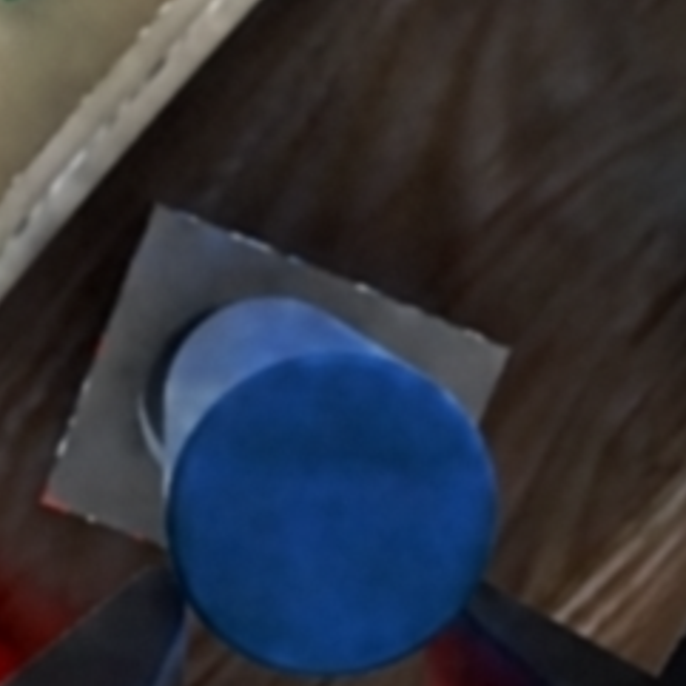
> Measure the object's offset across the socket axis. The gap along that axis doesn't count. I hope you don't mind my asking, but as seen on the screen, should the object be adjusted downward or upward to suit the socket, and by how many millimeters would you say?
Downward, 1.9 mm

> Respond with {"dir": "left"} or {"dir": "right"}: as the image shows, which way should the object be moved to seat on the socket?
{"dir": "left"}
